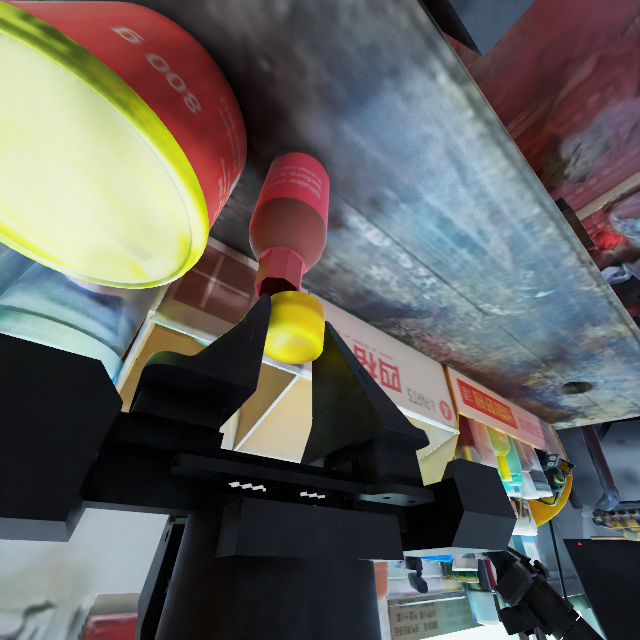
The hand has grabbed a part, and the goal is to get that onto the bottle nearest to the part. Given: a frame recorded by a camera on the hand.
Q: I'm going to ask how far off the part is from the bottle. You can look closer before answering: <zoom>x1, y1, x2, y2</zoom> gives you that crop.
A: <zoom>210, 250, 380, 420</zoom>
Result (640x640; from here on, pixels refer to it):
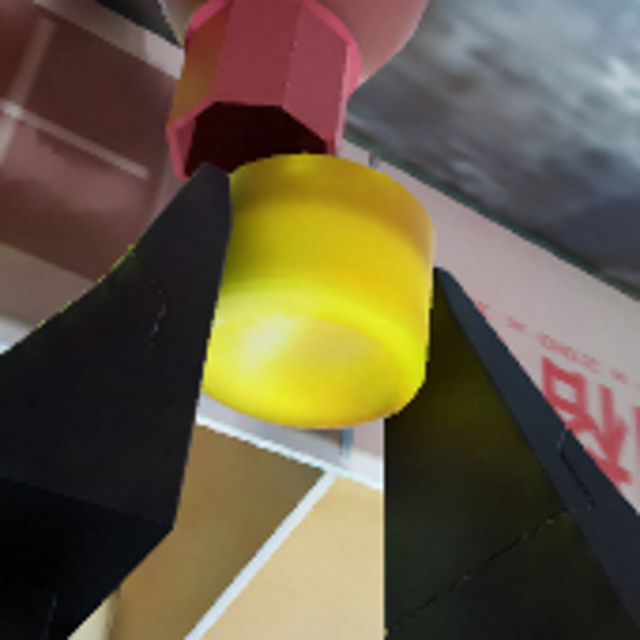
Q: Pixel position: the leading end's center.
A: (322, 223)
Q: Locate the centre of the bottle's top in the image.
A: (253, 158)
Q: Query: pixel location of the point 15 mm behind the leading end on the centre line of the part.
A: (308, 304)
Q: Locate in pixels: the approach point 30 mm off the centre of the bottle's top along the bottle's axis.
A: (222, 310)
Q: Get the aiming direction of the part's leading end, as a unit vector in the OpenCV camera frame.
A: [0.07, -0.79, 0.61]
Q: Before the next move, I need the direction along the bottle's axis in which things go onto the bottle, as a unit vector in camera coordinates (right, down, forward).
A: [0.05, -0.79, 0.61]
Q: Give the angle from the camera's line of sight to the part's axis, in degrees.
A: 50.8 deg
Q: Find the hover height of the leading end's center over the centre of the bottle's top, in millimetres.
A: 15 mm
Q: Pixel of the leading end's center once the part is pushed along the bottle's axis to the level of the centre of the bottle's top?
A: (332, 150)
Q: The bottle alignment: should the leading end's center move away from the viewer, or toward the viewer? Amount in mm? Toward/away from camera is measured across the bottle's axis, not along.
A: away, 5 mm
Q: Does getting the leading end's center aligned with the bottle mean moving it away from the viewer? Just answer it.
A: yes
